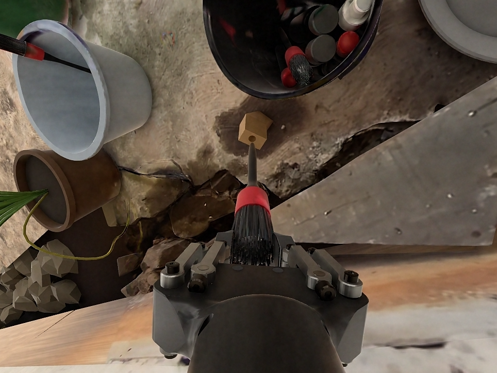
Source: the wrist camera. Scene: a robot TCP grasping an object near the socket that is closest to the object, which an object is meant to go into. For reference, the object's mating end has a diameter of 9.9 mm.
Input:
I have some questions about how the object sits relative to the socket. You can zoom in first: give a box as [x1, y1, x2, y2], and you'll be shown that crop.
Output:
[200, 90, 300, 190]
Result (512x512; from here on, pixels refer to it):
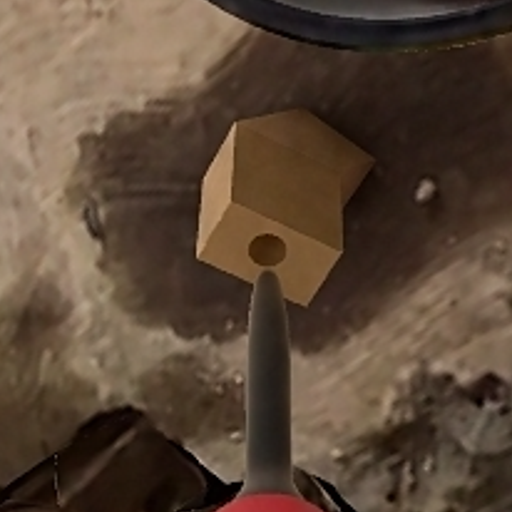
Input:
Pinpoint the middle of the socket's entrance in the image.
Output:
(267, 250)
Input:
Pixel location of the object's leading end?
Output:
(267, 276)
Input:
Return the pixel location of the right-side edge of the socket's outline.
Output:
(286, 250)
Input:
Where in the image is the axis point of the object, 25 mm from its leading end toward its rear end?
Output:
(268, 312)
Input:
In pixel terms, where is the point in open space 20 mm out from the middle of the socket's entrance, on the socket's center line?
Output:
(266, 290)
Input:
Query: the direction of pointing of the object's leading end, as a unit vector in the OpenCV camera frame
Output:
[0.01, -0.52, 0.86]
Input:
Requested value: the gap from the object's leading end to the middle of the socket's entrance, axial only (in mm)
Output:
17.1 mm
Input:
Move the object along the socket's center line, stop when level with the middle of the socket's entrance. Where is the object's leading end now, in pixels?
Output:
(268, 242)
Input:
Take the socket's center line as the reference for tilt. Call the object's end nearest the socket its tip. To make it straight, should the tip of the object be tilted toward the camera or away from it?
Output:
The tip should be tilted 12° toward the camera.
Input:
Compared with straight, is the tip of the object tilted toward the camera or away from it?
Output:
The tip is tilted 12° away from the camera.
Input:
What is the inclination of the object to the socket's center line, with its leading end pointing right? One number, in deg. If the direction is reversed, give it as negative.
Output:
-1
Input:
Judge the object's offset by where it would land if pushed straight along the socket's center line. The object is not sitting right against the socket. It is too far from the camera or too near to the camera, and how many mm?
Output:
Too near to the camera, by 2.7 mm.
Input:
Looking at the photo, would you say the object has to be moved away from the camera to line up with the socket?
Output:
Yes
